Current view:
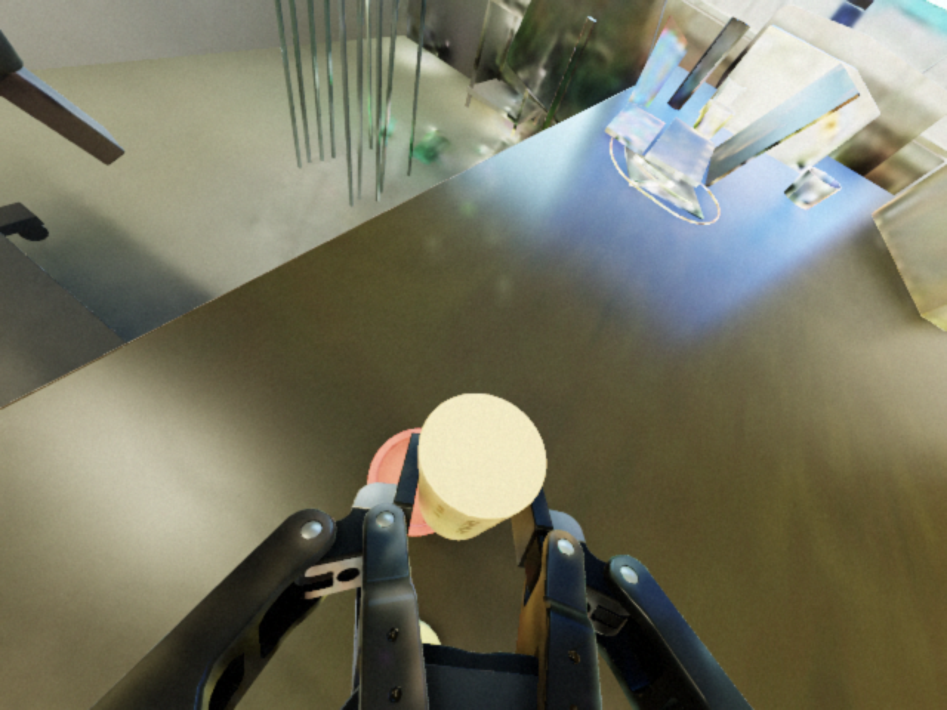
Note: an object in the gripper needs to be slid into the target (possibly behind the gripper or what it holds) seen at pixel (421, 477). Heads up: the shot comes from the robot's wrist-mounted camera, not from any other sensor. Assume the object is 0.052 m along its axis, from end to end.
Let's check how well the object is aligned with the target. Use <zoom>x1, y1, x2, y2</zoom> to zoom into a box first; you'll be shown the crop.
<zoom>330, 360, 570, 600</zoom>
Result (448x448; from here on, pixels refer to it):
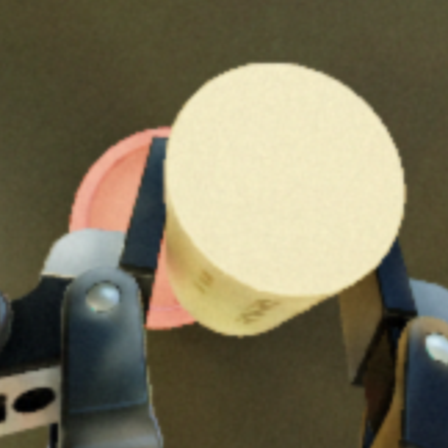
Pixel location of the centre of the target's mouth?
x=170, y=219
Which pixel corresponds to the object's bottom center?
x=239, y=252
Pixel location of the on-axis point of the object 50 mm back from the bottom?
x=286, y=168
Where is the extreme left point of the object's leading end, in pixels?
x=164, y=251
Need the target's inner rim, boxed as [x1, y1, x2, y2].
[86, 141, 247, 308]
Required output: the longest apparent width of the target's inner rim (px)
170 px
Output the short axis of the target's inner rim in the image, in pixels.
159 px
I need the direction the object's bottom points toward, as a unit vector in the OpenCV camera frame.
[-0.22, 0.64, 0.73]
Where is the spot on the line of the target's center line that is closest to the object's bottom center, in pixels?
x=182, y=204
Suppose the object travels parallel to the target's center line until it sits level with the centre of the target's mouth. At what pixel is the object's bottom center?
x=221, y=262
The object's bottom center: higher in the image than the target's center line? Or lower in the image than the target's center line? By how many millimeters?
Lower, 11 mm
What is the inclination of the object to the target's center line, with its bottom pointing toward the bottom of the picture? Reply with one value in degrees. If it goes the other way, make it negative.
+10
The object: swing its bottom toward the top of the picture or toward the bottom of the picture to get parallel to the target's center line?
Up
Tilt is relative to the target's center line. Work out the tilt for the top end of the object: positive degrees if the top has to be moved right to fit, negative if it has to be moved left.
+4°
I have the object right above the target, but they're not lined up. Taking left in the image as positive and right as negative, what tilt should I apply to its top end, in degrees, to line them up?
-4°
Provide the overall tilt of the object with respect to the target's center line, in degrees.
11°
